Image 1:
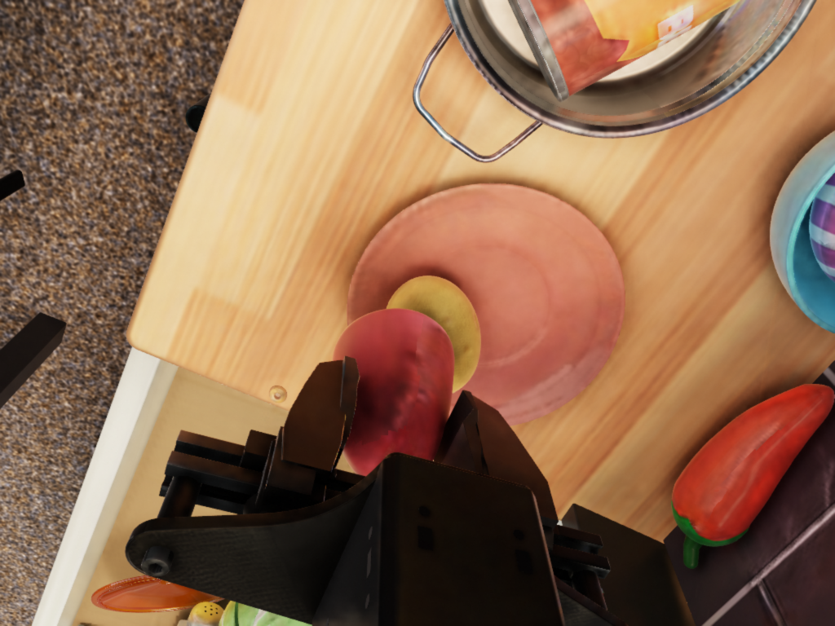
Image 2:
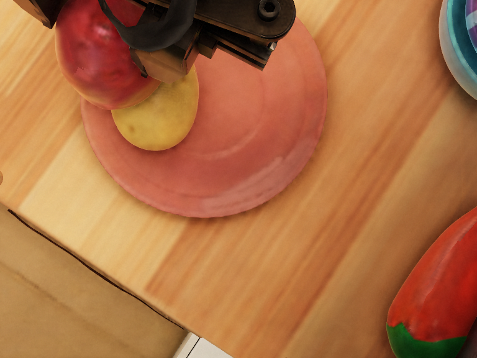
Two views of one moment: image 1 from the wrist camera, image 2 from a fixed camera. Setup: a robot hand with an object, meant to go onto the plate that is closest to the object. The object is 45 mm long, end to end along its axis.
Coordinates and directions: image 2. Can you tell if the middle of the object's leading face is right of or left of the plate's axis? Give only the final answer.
left
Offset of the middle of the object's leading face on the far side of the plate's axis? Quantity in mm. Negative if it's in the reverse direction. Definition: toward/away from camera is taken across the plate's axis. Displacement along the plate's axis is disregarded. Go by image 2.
12.0
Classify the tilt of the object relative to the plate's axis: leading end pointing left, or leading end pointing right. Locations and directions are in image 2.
right
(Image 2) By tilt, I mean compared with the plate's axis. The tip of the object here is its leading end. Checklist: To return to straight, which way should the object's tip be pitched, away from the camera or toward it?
The tip should be pitched 9° toward the camera.
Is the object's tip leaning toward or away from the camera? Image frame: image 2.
It's leaning away from the camera.
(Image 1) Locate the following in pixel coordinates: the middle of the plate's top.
(484, 314)
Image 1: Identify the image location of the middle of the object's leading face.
(395, 358)
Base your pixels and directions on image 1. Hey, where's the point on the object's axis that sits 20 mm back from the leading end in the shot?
(392, 404)
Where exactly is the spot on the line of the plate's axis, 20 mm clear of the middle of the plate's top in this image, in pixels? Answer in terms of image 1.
(488, 343)
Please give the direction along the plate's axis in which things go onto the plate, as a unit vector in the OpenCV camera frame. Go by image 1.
[0.02, -0.48, 0.88]
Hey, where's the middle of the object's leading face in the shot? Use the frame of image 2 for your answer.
(119, 52)
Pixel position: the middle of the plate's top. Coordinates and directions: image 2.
(204, 94)
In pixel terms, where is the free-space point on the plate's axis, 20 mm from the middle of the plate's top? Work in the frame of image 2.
(204, 80)
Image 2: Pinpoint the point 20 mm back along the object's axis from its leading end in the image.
(111, 42)
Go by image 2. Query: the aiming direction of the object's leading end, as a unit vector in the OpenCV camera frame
[-0.02, -0.01, 1.00]
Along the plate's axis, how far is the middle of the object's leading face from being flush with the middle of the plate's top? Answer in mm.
33.8 mm
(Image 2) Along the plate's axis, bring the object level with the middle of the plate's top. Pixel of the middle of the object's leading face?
(130, 80)
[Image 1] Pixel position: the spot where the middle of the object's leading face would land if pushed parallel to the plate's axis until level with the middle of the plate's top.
(400, 307)
